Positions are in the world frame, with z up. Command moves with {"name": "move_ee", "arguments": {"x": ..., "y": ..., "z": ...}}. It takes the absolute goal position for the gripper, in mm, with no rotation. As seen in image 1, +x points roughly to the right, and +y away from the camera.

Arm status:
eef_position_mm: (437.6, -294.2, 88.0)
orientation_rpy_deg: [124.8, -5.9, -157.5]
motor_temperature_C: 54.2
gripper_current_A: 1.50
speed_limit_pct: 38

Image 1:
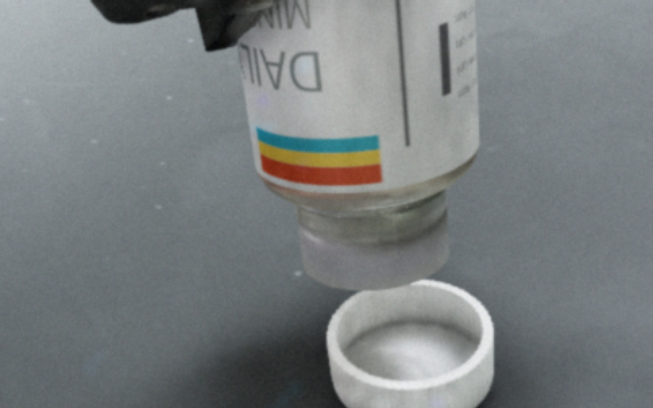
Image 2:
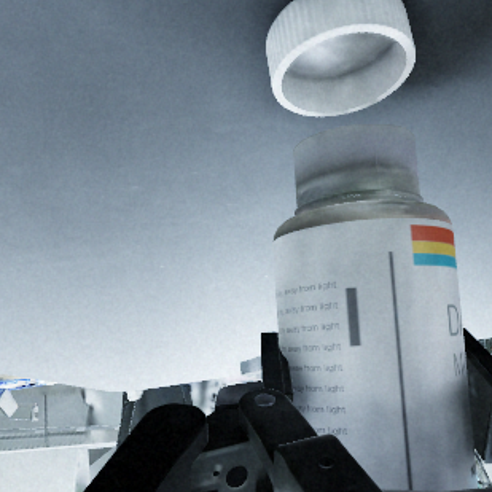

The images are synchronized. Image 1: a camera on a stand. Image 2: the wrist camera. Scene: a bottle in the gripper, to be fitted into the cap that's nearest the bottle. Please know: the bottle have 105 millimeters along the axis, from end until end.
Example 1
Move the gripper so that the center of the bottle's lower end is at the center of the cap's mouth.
{"name": "move_ee", "arguments": {"x": 443.9, "y": -304.0, "z": 72.2}}

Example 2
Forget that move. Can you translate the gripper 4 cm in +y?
{"name": "move_ee", "arguments": {"x": 437.6, "y": -254.2, "z": 88.0}}
